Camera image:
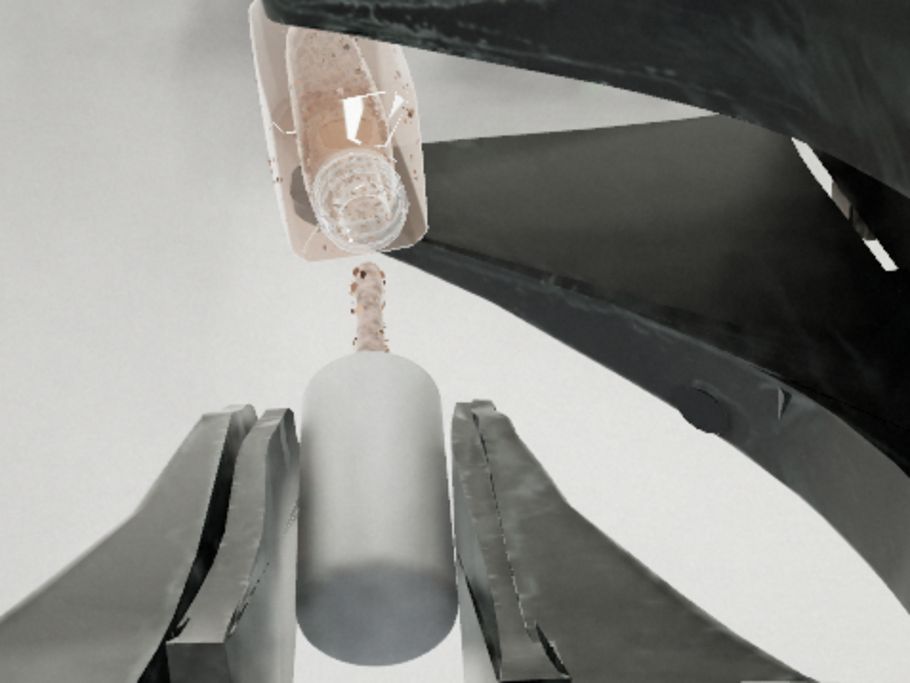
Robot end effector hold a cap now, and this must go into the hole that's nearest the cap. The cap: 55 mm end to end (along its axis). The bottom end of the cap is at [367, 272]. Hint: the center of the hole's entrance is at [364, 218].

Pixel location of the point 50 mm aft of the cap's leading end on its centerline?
[375, 584]
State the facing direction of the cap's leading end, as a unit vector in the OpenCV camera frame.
[-0.05, -0.60, 0.80]
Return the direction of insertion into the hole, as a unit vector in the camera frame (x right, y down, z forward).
[-0.17, -0.55, 0.82]
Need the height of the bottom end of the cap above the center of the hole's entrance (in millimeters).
13.8 mm
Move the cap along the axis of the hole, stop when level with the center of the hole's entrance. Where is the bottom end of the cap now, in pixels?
[352, 216]
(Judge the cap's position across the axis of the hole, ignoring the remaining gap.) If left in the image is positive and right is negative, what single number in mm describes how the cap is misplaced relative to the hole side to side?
+1.4 mm
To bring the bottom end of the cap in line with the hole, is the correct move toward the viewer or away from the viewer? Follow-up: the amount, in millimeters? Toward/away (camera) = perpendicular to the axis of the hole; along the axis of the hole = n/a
Away, 0.8 mm
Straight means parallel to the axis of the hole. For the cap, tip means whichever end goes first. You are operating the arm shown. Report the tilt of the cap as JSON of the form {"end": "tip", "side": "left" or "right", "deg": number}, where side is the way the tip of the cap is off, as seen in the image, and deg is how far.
{"end": "tip", "side": "right", "deg": 7}
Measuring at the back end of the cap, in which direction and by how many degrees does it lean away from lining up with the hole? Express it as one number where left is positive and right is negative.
+7°
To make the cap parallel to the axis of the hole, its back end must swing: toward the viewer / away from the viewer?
Toward
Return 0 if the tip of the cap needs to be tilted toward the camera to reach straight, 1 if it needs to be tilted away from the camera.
1
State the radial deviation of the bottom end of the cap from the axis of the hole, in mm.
1.6 mm
